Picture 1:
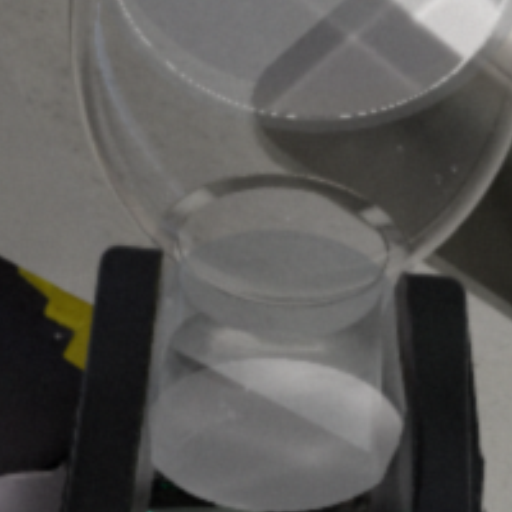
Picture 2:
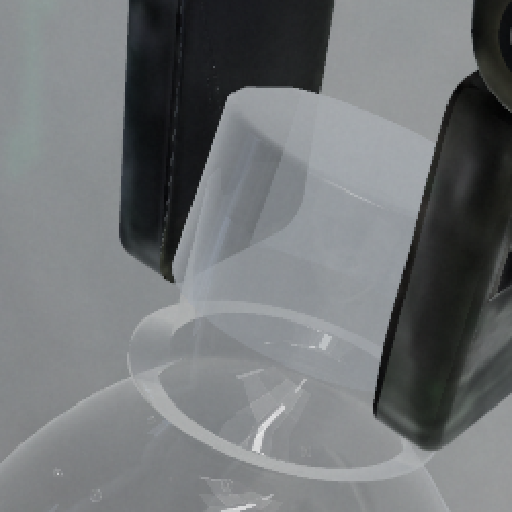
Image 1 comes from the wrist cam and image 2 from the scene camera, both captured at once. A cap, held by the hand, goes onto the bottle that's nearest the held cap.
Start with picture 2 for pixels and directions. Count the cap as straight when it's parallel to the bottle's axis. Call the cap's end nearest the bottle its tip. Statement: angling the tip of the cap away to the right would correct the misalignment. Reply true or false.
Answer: true

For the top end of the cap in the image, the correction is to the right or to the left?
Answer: left

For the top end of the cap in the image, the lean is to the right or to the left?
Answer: right

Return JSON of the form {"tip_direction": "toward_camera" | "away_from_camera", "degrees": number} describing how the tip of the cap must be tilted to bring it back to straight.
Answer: {"tip_direction": "away_from_camera", "degrees": 2.8}

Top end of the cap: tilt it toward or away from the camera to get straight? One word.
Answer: toward
